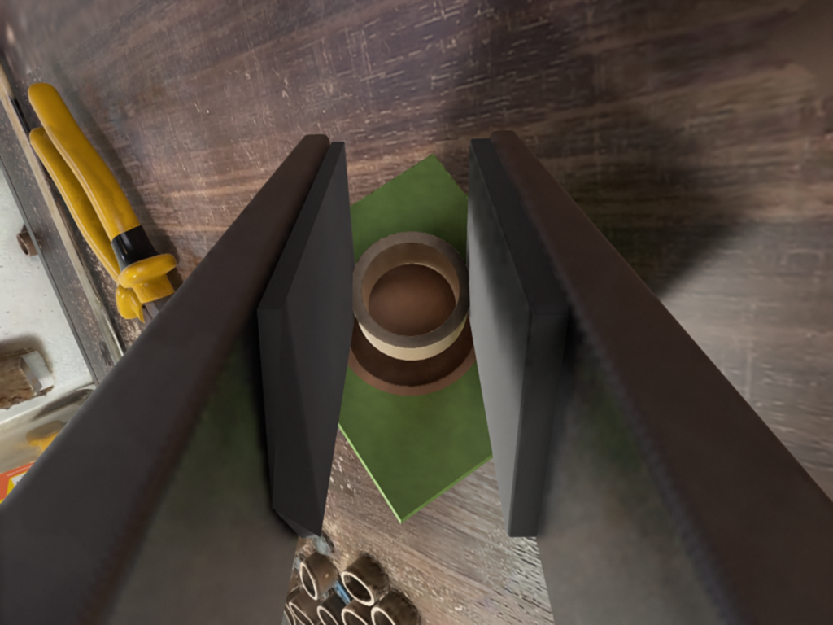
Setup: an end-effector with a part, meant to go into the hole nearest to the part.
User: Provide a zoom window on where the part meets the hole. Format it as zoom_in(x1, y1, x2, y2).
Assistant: zoom_in(270, 230, 550, 510)
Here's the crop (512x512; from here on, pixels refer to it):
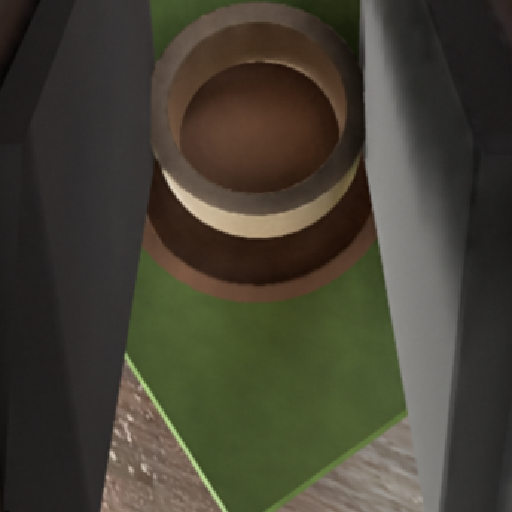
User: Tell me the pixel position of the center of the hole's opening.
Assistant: (256, 160)
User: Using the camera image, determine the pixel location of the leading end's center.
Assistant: (259, 138)
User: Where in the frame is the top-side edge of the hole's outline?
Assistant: (257, 41)
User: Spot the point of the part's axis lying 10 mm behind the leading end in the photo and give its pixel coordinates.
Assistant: (257, 108)
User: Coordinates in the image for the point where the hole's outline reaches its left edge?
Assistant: (132, 160)
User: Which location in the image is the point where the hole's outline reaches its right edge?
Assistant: (381, 159)
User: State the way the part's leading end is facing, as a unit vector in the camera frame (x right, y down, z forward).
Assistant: [0.01, 0.26, 0.97]
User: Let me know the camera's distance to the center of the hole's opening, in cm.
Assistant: 10.7 cm
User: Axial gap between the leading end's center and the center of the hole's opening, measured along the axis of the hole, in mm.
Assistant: Can't tell exactly when looking along the axis: about 0 to 11 mm. A look from the side would settle it.
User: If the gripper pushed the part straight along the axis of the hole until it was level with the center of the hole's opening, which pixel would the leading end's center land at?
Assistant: (260, 144)
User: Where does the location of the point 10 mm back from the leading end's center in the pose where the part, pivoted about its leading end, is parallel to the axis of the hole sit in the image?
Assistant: (256, 111)
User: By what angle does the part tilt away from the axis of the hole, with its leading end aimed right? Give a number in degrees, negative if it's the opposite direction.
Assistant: -1
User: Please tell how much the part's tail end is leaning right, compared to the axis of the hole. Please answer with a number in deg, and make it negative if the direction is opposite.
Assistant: 1
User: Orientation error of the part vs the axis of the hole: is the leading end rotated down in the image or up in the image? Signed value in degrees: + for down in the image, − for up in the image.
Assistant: 2
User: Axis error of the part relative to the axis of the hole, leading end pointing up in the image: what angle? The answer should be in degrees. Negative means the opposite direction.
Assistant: -2
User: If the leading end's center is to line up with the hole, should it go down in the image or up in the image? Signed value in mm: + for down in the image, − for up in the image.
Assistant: 1.6
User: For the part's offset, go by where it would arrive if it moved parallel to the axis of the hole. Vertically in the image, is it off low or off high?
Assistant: High
